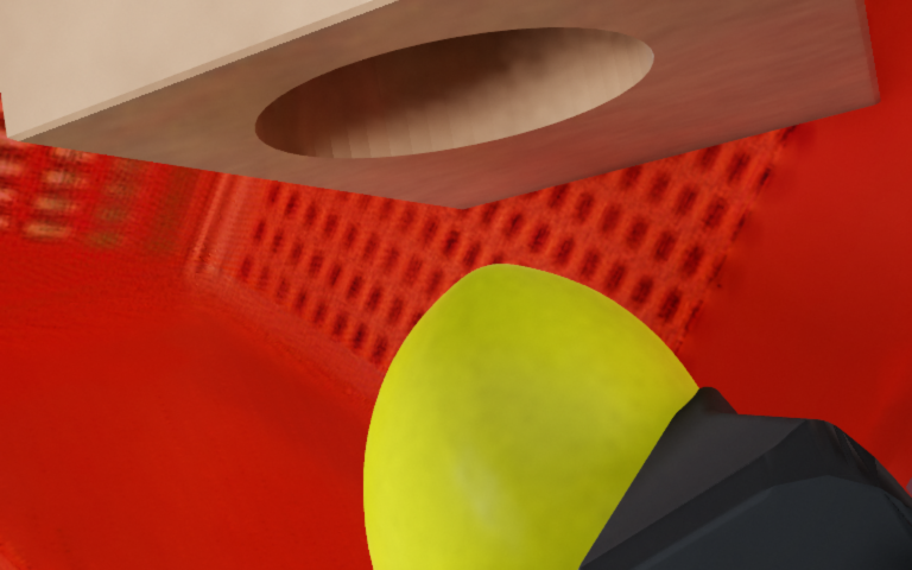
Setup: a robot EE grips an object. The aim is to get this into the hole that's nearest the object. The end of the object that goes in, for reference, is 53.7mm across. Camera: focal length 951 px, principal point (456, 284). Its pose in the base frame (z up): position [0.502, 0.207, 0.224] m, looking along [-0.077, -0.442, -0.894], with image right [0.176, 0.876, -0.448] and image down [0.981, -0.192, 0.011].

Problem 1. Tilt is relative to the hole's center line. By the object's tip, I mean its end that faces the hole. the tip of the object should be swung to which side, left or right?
right

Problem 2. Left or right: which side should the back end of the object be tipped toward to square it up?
Left

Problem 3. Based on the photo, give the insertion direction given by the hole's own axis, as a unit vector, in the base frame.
[-1.00, 0.00, 0.00]

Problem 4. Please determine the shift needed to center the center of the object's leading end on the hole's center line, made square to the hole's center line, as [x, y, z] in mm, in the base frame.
[0.0, -2.3, -4.4]

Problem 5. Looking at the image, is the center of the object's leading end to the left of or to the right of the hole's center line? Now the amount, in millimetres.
0.3 mm right

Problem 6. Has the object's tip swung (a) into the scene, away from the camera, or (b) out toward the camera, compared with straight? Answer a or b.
b

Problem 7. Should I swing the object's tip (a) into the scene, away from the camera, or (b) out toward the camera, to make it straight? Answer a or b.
a

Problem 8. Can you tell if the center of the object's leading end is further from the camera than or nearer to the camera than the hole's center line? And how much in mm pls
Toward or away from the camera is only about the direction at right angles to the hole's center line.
5.0 mm nearer

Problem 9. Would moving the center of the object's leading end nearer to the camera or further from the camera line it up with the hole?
further

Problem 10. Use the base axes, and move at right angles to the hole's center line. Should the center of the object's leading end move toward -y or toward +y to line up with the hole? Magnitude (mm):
2.3 mm -y

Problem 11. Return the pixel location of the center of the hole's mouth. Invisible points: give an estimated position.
(454, 104)

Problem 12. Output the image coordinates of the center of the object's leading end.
(486, 266)

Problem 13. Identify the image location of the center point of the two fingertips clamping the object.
(570, 523)

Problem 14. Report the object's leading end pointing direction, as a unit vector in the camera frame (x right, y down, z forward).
[-0.26, -0.94, -0.21]

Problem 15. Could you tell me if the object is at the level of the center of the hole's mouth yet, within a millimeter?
no

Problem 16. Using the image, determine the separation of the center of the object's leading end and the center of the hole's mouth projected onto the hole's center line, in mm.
24.7

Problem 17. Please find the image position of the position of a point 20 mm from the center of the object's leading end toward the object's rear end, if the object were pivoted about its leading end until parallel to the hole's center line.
(512, 410)

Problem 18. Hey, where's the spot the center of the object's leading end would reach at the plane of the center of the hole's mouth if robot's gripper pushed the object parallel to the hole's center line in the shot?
(455, 94)
